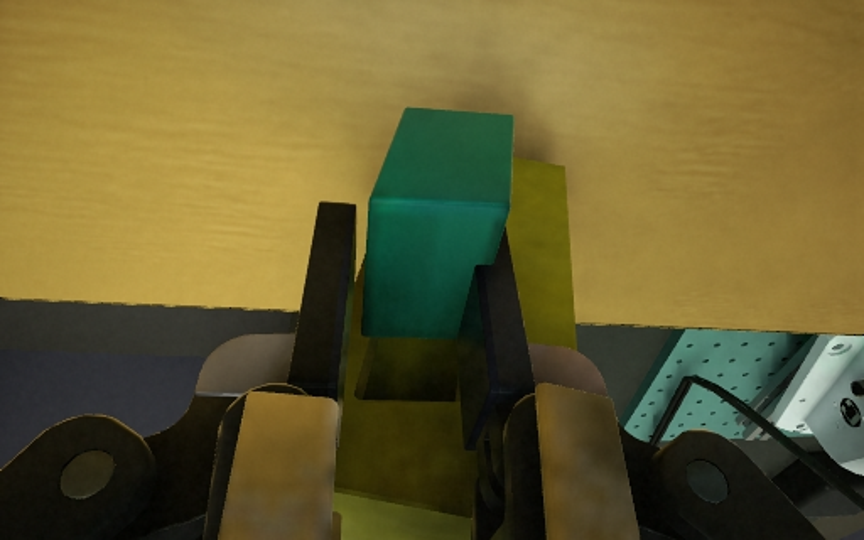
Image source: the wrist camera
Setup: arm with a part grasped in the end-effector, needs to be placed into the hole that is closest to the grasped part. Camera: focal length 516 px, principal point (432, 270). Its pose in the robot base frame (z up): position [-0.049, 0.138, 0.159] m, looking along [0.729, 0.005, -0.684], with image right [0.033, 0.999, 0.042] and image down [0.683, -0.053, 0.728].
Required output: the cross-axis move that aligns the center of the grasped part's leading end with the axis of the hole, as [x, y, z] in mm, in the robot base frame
[0.0, -0.1, 2.6]

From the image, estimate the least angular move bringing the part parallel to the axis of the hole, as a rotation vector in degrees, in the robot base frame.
[0, 3, 0]

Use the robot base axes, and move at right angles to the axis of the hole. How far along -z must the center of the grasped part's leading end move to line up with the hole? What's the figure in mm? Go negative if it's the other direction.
-2.6

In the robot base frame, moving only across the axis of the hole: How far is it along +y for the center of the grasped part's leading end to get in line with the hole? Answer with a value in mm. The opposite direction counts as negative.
-0.1

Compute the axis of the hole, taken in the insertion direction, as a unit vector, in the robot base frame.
[0.99, -0.14, 0.00]

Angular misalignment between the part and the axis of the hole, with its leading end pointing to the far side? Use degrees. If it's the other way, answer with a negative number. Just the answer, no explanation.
-3

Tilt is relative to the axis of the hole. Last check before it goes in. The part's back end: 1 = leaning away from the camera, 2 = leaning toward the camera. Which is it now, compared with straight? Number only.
1

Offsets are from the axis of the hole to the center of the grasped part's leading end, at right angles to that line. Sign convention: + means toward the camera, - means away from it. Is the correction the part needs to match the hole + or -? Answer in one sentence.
The correction is +.

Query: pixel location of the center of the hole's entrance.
(419, 340)

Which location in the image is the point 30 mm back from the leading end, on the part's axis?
(443, 167)

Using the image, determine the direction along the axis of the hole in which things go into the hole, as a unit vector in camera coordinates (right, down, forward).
[-0.11, 0.68, 0.72]

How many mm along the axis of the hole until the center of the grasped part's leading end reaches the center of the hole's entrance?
16.6 mm

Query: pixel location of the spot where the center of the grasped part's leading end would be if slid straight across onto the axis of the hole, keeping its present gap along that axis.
(426, 294)

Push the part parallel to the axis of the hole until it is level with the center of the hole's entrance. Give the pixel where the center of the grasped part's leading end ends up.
(419, 331)
